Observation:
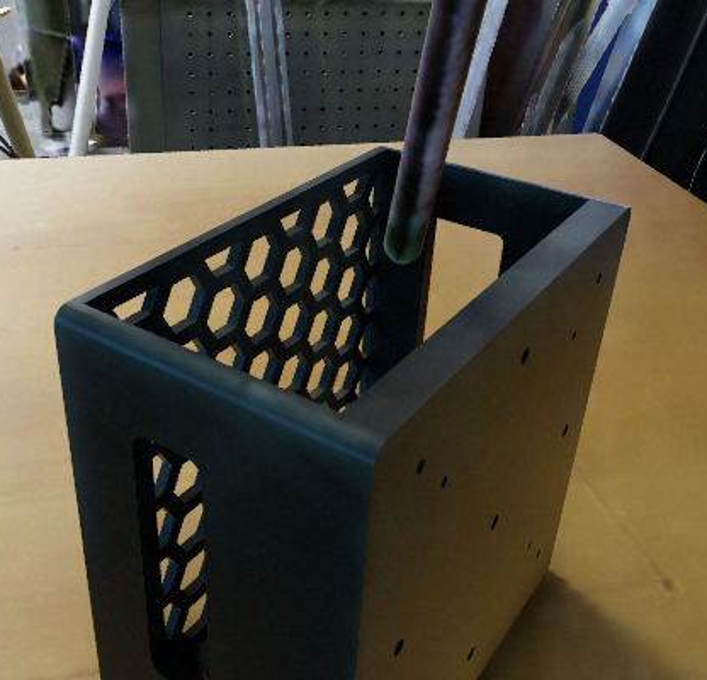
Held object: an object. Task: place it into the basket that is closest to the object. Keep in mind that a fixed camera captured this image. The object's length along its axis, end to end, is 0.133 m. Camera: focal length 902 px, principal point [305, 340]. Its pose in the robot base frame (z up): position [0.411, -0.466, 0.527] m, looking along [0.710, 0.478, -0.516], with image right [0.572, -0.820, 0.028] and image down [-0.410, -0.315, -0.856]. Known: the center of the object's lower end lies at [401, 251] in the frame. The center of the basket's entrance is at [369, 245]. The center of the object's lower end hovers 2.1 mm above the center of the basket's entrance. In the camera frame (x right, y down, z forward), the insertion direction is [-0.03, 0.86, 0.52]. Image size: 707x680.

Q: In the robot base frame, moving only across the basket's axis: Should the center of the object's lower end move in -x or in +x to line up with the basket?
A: +x
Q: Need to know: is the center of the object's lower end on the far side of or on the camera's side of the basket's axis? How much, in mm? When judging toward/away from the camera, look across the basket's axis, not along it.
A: Camera's side, 7 mm
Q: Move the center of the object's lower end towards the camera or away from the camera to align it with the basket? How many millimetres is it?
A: Away, 7 mm
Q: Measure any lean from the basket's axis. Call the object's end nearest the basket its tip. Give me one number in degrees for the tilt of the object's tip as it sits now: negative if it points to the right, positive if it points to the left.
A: +5°
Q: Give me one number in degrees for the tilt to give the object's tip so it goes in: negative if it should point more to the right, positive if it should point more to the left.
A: -5°
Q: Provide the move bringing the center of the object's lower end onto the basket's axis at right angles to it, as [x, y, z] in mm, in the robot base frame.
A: [2.6, 9.9, 0.0]
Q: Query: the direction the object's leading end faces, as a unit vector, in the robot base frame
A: [0.36, 0.29, -0.89]
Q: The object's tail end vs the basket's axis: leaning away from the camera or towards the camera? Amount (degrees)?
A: Towards, 27°
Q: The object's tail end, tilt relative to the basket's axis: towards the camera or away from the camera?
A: Towards
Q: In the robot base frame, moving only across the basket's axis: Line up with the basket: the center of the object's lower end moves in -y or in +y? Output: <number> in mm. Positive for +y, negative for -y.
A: 10
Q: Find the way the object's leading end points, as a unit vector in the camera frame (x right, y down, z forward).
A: [-0.05, 0.52, 0.85]
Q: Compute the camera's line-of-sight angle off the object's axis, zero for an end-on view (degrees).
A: 38°
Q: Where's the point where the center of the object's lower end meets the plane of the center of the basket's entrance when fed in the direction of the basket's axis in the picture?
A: [400, 260]
